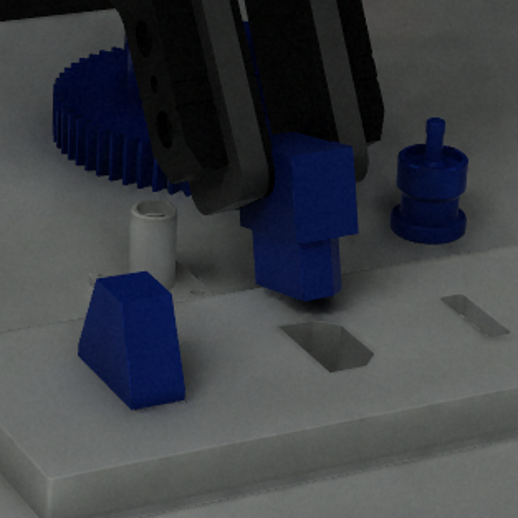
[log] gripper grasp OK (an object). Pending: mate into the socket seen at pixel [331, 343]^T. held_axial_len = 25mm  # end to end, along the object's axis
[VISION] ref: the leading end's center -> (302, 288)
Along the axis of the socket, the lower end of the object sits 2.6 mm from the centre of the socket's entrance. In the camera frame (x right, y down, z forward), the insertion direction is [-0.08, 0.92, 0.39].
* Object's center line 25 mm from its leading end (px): (293, 145)
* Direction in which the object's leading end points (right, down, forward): [0.06, 0.98, 0.20]
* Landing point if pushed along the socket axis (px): (302, 301)
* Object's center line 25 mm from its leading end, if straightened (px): (311, 154)
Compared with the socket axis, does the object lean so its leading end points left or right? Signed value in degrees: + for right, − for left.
+7
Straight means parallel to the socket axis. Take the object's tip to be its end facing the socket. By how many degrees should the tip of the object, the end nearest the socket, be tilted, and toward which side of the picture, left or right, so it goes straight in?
7° to the left
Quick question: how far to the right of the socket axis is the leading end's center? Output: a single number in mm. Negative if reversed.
-5.3
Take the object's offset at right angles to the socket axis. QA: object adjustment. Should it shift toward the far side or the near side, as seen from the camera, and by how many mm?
Near side, 15.8 mm
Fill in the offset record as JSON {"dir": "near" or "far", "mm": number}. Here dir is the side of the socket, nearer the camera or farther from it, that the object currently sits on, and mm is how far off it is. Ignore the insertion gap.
{"dir": "far", "mm": 15.8}
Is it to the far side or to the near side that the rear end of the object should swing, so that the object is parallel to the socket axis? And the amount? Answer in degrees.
Near side, 12°
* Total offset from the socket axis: 16.7 mm
